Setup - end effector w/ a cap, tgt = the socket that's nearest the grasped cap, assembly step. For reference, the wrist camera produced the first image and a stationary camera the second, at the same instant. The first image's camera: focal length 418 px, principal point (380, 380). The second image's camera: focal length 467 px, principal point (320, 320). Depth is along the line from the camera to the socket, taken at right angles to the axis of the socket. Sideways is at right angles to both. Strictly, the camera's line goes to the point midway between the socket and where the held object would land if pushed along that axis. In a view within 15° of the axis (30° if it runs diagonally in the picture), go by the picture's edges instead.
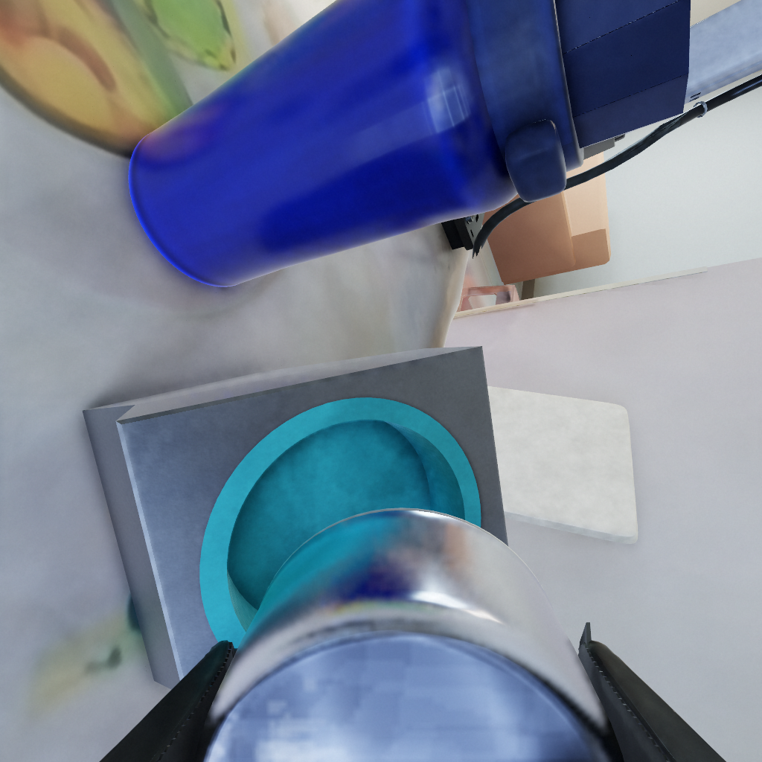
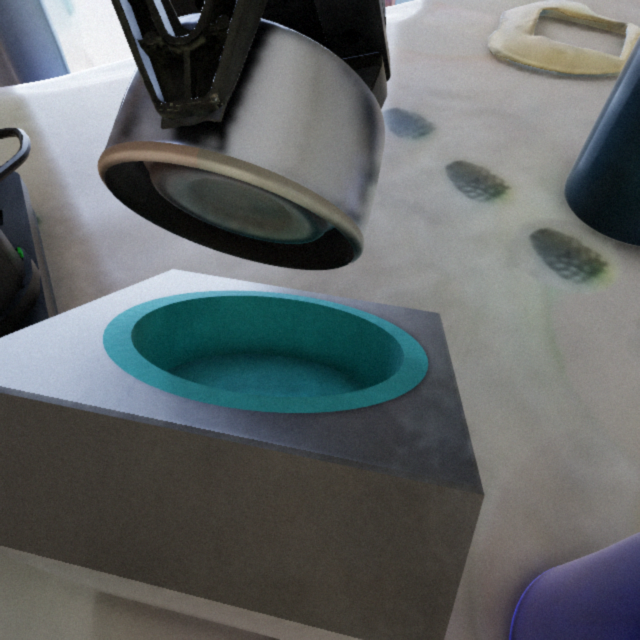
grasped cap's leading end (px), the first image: (404, 651)
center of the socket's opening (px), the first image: (360, 544)
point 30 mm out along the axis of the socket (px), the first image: (409, 599)
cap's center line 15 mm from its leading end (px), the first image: (405, 706)
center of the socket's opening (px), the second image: (272, 333)
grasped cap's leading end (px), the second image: (234, 227)
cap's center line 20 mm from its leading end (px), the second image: (253, 159)
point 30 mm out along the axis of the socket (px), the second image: (283, 225)
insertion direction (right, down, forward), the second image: [-0.12, 0.94, 0.31]
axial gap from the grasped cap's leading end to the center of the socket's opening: 27.3 mm
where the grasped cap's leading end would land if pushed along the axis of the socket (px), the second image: (227, 322)
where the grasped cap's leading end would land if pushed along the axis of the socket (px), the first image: (361, 592)
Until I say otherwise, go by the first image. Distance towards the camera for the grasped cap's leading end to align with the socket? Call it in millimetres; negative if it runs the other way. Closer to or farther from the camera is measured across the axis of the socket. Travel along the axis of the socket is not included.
11.7
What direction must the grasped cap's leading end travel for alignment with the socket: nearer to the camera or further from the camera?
nearer
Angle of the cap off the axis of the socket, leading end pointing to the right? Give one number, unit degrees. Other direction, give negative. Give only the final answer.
23
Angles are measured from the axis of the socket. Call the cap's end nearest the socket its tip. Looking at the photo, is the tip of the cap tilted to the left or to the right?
To the right.
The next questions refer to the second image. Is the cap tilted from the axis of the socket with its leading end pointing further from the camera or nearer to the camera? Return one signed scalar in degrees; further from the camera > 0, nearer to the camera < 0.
-25
